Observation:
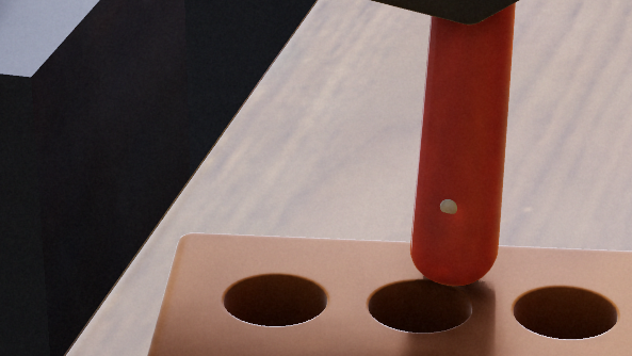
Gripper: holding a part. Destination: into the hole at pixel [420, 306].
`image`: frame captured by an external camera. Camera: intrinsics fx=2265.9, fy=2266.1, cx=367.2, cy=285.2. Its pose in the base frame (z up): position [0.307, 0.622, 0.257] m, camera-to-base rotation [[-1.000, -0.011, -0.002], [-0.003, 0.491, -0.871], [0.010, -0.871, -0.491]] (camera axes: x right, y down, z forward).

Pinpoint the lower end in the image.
[452, 276]
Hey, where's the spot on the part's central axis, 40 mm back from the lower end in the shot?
[462, 91]
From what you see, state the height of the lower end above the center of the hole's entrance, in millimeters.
1.7 mm
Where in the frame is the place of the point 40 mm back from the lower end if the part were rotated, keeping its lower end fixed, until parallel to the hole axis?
[458, 89]
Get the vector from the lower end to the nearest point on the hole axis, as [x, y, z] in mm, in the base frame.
[6.4, 8.8, 0.0]
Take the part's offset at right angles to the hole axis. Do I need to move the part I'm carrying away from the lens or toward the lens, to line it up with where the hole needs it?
I need to move it toward the lens.
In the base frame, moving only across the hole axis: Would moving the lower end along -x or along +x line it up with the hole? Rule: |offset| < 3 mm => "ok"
+x
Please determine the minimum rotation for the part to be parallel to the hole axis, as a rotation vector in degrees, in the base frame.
[1, 1, 0]
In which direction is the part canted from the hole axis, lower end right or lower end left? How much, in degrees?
Left, 1 degree
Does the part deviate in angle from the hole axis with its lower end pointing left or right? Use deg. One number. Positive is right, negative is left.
-1
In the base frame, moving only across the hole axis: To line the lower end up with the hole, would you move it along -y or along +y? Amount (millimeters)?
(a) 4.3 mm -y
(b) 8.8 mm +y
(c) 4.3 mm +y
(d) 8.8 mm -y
b
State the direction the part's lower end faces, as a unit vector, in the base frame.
[0.02, -0.02, -1.00]
